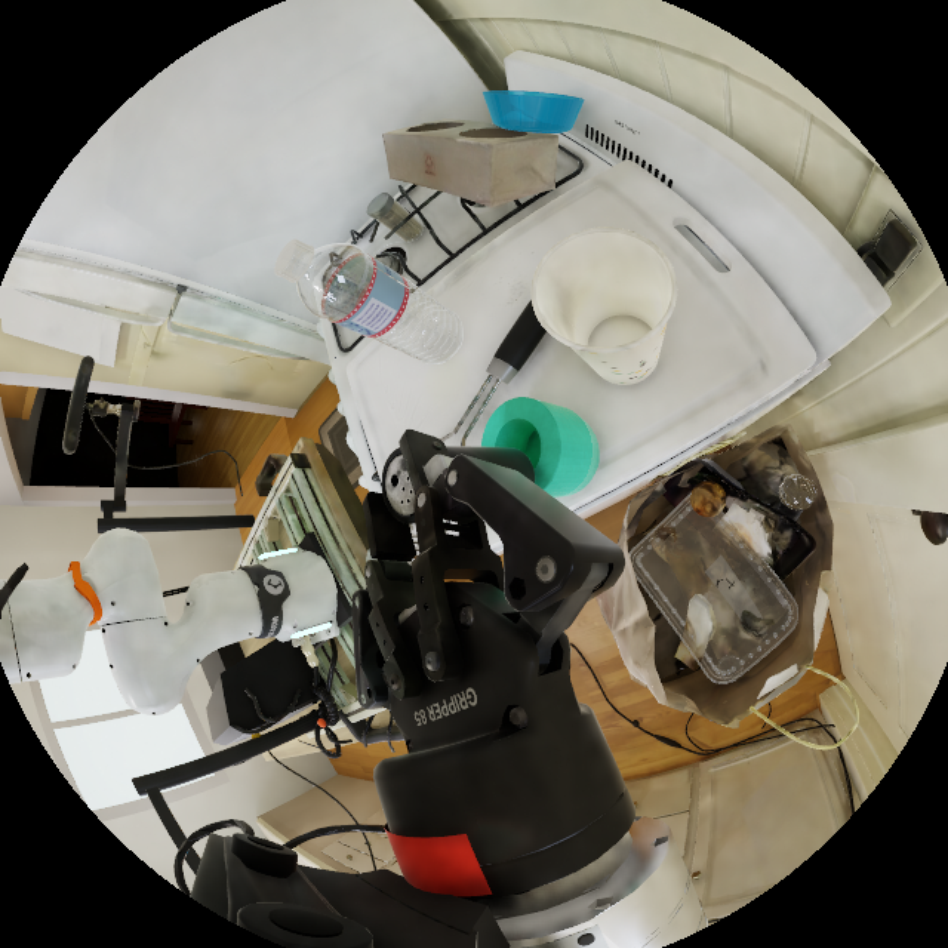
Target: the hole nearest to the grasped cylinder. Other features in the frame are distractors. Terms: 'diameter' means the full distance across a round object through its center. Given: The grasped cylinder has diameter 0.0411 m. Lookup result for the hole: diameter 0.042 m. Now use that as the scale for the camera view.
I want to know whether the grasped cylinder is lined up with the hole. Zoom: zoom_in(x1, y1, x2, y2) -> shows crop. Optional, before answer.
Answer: zoom_in(300, 360, 600, 660)
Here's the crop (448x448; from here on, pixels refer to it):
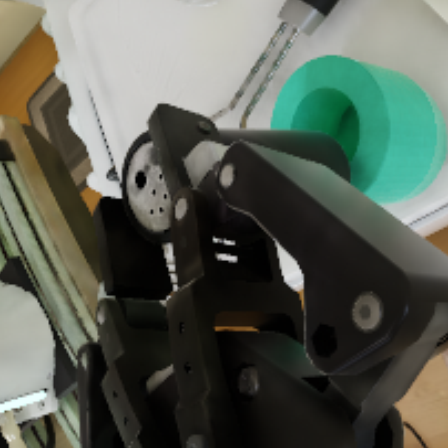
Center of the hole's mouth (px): (323,132)
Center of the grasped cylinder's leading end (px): (313,174)
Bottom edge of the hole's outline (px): (321,177)
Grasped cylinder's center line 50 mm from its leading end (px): (240,180)
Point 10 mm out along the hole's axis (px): (309,130)
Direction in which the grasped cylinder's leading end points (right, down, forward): [0.63, -0.04, 0.77]
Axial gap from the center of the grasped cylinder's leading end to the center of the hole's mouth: 6.1 mm
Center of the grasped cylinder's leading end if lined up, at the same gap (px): (314,131)
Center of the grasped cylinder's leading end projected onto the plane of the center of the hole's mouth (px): (322,174)
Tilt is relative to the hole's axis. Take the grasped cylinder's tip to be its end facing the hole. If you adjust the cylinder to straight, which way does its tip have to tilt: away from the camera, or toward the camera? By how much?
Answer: Toward the camera, 8 degrees
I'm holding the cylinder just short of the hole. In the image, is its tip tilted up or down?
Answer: Up
